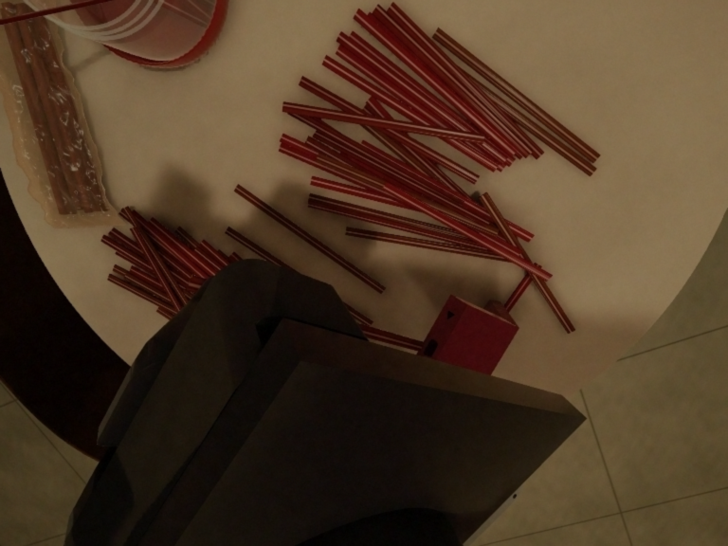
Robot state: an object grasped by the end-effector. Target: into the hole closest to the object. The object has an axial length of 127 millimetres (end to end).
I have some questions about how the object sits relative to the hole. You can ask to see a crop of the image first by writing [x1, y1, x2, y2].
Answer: [370, 280, 470, 380]
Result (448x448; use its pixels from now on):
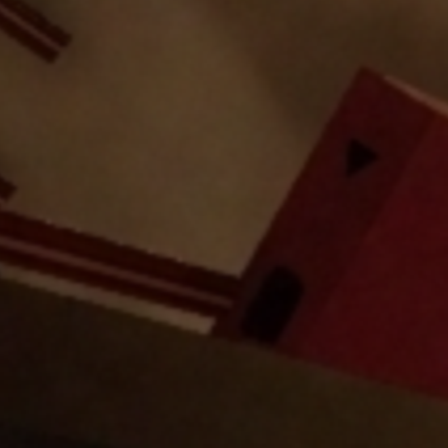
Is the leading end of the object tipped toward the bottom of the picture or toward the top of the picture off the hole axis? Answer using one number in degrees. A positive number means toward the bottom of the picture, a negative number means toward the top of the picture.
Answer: 0
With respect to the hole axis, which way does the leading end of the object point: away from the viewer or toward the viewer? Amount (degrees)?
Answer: 0°
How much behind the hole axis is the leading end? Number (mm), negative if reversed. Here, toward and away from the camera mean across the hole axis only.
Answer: 5.1
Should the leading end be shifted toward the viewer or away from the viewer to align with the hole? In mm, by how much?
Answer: Toward, 5.1 mm
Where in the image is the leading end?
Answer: [230, 299]
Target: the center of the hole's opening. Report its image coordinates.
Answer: [271, 307]
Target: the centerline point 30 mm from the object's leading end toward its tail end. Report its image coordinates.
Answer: [62, 252]
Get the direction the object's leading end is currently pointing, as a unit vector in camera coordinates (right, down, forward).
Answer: [0.74, 0.30, 0.61]
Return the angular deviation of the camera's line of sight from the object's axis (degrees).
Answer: 41°
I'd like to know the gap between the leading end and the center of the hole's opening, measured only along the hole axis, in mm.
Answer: 1.9 mm
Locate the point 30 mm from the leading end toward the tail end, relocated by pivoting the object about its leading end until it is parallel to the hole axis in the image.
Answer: [62, 250]
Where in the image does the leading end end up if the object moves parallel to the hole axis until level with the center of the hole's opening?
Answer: [240, 301]
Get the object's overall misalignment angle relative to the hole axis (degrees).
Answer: 0°
